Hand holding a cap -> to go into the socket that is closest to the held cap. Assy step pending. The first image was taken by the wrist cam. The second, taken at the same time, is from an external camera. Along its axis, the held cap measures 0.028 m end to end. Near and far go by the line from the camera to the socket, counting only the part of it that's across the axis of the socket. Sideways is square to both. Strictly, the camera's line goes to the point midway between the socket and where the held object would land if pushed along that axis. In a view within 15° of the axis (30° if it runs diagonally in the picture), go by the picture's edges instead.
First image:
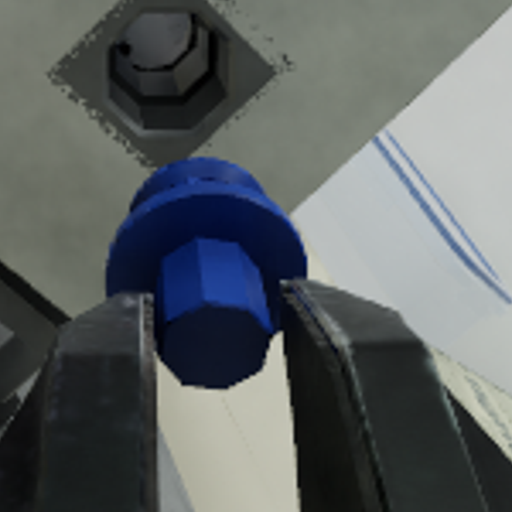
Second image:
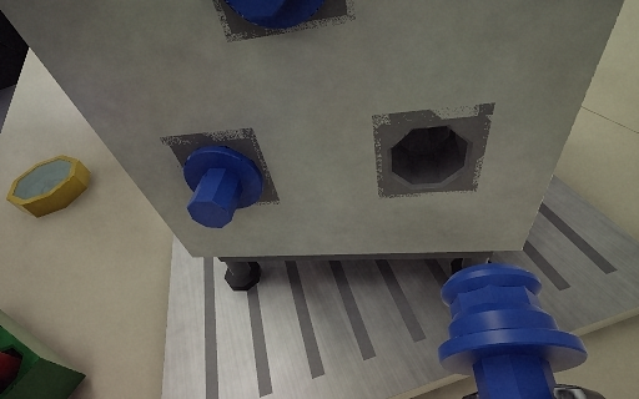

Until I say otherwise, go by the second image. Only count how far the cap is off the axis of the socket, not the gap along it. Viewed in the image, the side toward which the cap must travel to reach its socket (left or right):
Left
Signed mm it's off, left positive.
-6 mm
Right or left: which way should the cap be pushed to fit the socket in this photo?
It should be pushed to the left.
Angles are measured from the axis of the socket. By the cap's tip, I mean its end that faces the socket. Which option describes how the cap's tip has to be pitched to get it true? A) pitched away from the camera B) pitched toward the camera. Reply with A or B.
A
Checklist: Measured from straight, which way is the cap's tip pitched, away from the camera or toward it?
The tip is pitched 6° toward the camera.
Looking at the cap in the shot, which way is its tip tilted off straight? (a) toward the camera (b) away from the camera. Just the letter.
a
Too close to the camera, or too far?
Too far.
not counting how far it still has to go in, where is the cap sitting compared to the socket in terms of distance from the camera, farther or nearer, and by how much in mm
farther, 7 mm
